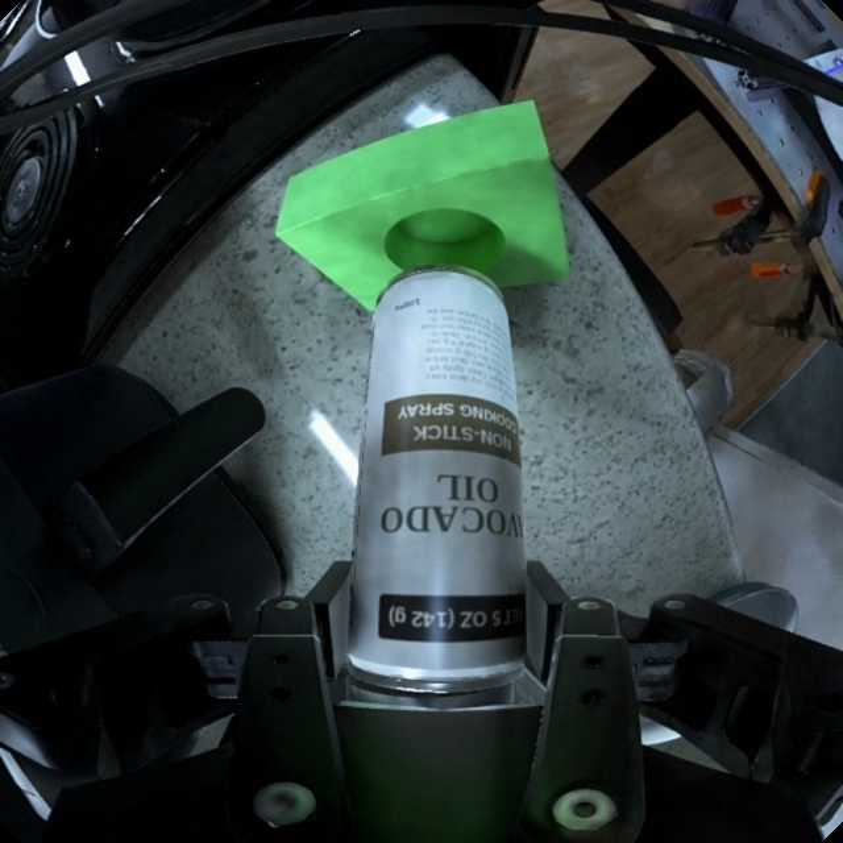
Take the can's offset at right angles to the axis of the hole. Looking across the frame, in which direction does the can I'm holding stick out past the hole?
To the left.

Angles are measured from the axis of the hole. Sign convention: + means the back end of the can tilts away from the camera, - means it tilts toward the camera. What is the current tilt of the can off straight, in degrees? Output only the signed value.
-13

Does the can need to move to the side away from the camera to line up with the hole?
Yes

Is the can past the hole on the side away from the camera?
No

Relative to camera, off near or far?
Near
